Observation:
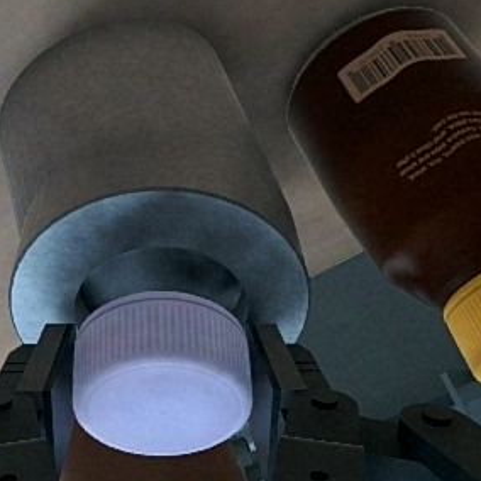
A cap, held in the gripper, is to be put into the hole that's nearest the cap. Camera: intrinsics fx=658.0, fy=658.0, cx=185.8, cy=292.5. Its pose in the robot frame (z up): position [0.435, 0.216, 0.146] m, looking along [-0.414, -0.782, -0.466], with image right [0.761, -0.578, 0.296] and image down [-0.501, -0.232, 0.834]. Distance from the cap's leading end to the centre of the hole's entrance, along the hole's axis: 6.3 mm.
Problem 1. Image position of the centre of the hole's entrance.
[161, 314]
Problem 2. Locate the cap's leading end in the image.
[161, 346]
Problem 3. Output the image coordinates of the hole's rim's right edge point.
[248, 313]
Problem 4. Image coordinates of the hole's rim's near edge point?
[160, 246]
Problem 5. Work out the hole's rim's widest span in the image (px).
174
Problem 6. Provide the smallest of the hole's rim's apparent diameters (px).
125
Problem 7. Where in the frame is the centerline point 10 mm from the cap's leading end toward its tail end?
[161, 380]
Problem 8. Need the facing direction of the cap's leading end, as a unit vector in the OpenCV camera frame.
[-0.03, -0.73, 0.69]
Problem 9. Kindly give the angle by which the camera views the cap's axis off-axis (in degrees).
51
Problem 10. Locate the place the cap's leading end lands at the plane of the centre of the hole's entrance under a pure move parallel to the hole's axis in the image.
[161, 328]
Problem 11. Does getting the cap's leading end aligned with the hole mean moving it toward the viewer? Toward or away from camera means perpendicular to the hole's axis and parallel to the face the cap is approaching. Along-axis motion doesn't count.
yes
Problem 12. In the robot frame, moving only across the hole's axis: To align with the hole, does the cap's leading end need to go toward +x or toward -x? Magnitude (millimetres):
3.1 mm +x
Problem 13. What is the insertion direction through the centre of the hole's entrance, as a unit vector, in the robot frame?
[0.00, -0.40, -0.92]
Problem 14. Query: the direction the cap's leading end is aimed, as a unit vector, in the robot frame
[0.06, -0.35, -0.93]
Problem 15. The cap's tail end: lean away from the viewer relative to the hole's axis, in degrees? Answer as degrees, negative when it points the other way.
4
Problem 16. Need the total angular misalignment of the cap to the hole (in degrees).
4
